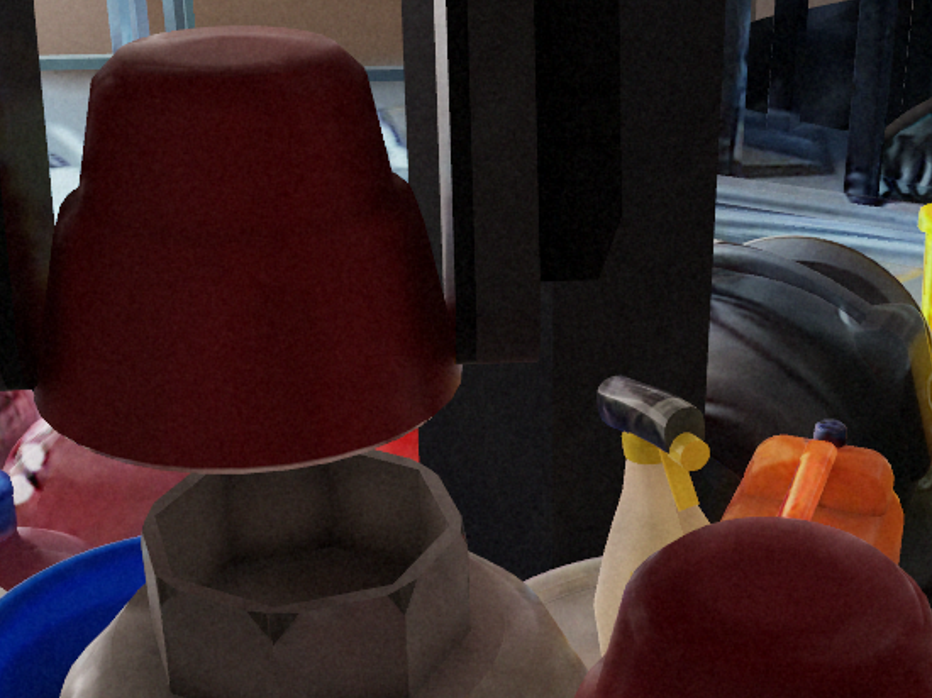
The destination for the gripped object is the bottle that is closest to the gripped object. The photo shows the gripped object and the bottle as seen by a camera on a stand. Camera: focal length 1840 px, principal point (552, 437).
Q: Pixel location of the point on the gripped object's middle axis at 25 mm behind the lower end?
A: (230, 90)

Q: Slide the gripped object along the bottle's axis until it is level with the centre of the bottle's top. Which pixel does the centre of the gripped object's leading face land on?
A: (264, 520)

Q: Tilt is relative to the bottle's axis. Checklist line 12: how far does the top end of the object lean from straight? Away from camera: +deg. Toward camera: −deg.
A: 5°

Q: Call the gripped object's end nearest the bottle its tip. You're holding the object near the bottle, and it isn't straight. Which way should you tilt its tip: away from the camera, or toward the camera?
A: away

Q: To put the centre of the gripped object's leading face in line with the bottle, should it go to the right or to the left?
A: Right

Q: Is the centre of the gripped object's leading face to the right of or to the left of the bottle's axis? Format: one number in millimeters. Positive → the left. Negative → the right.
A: 3

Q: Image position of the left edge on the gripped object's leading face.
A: (35, 399)

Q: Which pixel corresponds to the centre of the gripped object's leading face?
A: (252, 386)

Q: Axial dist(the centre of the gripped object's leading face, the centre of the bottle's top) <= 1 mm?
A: No

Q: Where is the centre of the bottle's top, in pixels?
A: (302, 520)

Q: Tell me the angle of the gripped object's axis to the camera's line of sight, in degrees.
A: 67°

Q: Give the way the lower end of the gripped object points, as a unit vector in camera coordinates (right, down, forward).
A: [0.00, 0.90, 0.43]
